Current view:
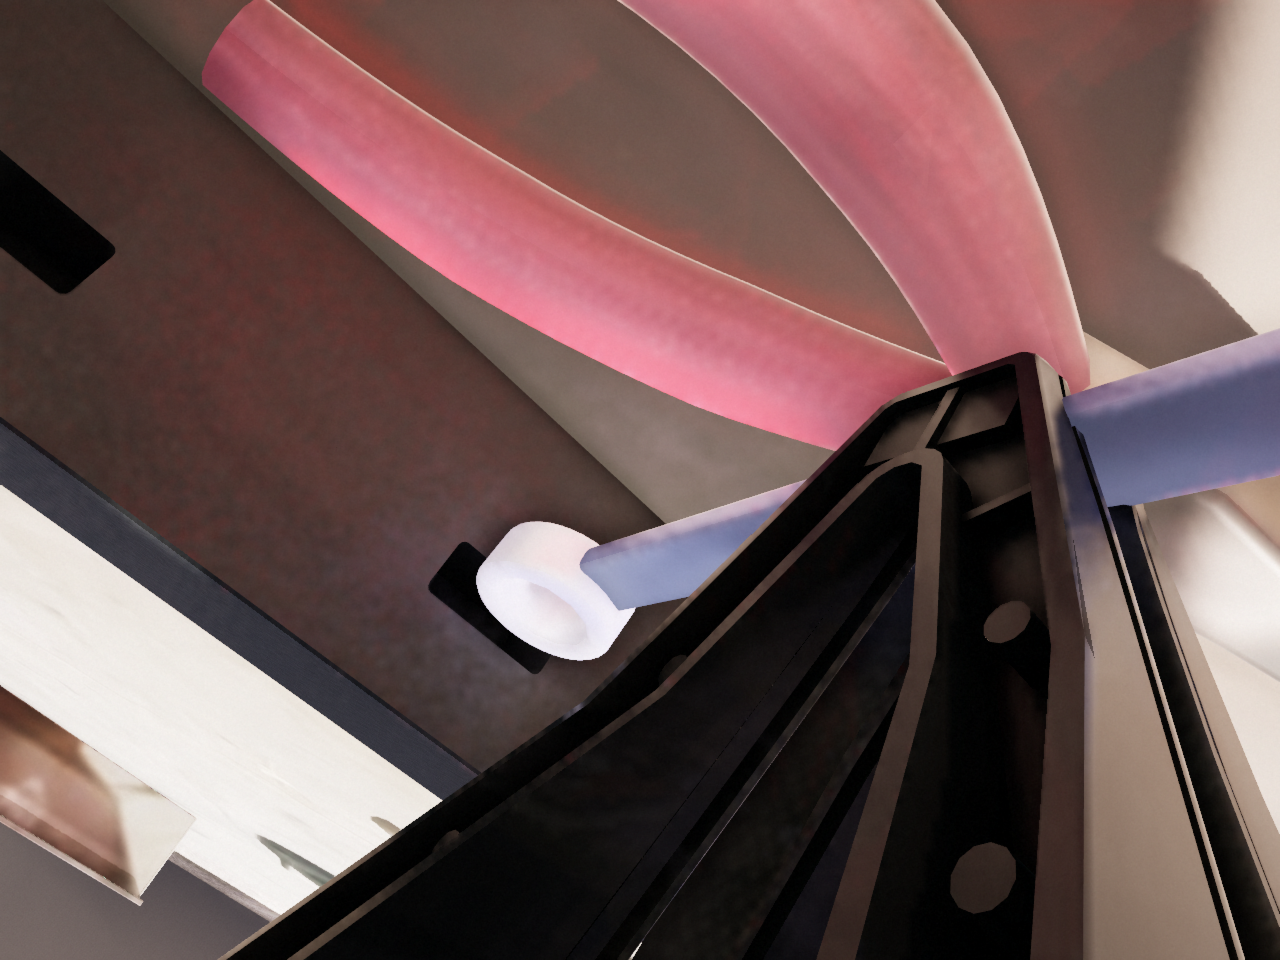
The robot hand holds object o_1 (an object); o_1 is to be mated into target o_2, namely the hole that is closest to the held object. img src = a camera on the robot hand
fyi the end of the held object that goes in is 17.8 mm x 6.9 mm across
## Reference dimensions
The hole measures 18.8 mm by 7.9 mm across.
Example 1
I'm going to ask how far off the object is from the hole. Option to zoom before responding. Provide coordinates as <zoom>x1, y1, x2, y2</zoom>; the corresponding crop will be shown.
<zoom>210, 360, 750, 900</zoom>
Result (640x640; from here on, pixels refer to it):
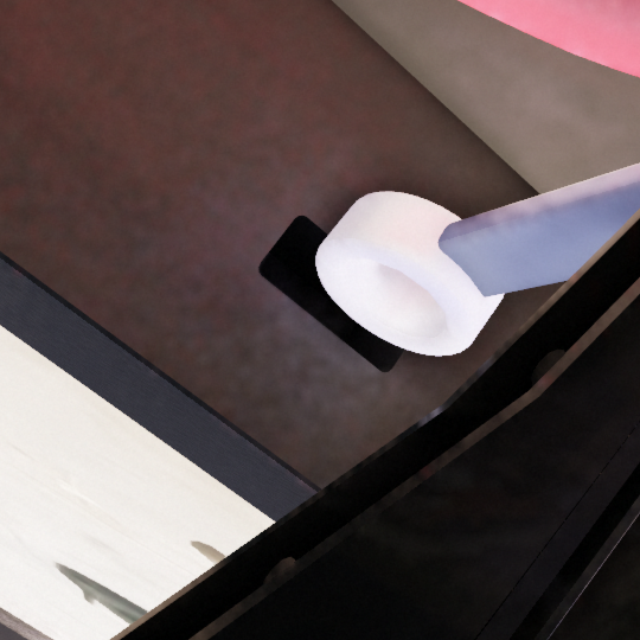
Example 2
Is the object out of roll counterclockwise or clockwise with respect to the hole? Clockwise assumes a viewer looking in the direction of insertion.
clockwise
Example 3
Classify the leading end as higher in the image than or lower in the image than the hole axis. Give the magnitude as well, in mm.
0 mm
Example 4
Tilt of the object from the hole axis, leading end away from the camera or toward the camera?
toward
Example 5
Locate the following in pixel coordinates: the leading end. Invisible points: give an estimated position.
(361, 289)
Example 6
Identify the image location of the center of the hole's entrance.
(344, 294)
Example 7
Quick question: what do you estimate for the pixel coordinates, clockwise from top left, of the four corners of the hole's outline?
(298, 209), (425, 316), (388, 377), (255, 270)
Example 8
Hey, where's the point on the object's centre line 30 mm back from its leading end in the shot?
(552, 239)
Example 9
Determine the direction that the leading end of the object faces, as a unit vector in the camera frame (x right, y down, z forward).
[-0.62, 0.23, 0.75]
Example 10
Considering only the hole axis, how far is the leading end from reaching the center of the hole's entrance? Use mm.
4 mm
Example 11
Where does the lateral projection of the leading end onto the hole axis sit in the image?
(361, 292)
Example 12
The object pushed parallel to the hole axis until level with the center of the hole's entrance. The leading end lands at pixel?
(344, 291)
